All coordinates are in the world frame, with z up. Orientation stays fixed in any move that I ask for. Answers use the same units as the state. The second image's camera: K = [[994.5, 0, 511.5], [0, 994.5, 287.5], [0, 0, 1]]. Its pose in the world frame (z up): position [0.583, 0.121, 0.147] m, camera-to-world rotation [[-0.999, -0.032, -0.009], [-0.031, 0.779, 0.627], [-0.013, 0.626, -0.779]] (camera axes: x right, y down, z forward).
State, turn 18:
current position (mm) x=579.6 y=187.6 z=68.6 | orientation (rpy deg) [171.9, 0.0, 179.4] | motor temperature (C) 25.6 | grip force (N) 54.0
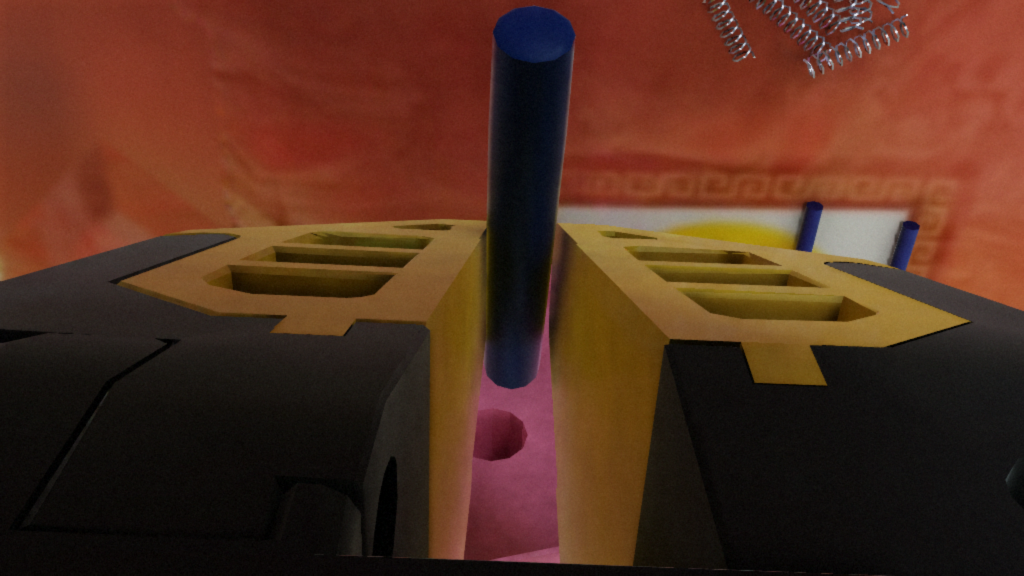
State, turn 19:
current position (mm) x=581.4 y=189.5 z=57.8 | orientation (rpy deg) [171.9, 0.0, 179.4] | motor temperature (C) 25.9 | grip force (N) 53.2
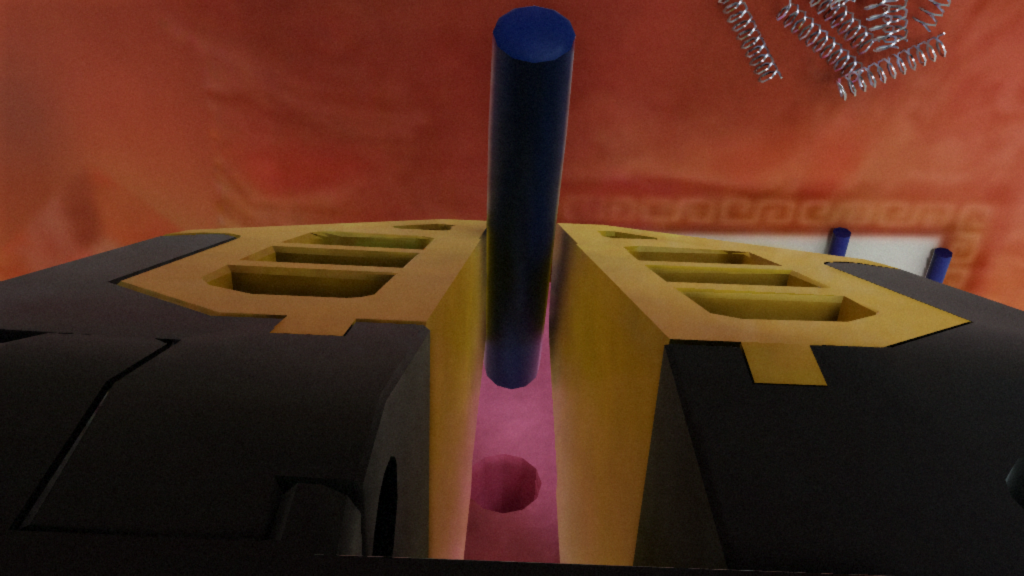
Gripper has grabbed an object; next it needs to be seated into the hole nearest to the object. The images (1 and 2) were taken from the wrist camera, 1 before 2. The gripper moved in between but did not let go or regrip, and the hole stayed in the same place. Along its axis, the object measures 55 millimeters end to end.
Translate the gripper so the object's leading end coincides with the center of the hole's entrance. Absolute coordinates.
x=581.9 y=212.0 z=57.5
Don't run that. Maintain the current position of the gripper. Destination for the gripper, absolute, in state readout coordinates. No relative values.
x=581.4 y=189.5 z=57.8
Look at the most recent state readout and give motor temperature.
25.9 C
